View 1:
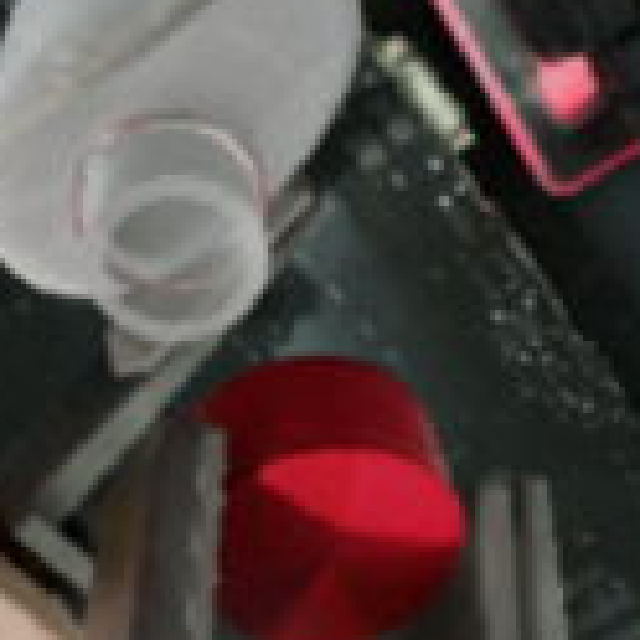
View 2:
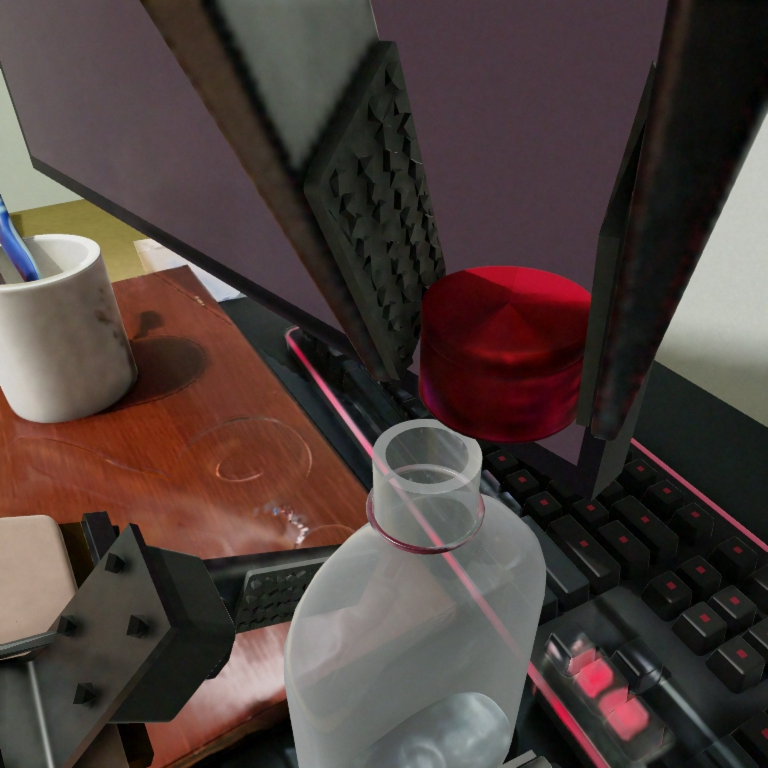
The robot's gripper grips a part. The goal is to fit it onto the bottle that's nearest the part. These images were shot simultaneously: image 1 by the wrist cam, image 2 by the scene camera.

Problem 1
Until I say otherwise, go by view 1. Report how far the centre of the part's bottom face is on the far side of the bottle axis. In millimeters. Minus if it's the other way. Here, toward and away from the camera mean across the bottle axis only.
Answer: 14.4
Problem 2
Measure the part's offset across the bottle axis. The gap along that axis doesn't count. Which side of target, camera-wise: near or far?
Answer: Far.
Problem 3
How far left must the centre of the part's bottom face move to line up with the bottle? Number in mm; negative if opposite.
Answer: 11.2
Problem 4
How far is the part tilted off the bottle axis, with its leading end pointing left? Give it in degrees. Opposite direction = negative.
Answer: -1
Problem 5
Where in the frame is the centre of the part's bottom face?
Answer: (306, 461)
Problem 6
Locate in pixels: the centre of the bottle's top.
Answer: (176, 261)
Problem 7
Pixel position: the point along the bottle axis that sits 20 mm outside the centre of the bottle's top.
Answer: (185, 339)
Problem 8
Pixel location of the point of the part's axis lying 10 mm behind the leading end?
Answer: (319, 514)
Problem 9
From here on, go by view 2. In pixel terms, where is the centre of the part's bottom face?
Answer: (500, 388)
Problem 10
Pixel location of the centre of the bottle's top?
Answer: (427, 454)
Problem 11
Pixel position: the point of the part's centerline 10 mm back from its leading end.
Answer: (505, 342)
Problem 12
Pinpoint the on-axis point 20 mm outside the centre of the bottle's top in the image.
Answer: (429, 383)
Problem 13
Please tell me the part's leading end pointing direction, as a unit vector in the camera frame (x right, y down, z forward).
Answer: [0.02, 0.80, 0.60]
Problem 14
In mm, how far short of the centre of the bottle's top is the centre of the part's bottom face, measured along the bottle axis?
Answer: 28.9 mm
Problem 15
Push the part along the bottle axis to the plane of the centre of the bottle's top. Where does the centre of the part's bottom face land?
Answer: (487, 497)
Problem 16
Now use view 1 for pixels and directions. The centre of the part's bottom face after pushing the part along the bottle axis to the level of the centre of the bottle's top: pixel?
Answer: (274, 337)
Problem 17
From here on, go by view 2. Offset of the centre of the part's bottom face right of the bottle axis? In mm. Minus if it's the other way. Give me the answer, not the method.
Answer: 13.8
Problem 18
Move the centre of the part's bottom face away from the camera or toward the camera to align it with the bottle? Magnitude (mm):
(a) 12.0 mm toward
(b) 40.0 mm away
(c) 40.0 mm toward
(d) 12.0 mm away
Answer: d
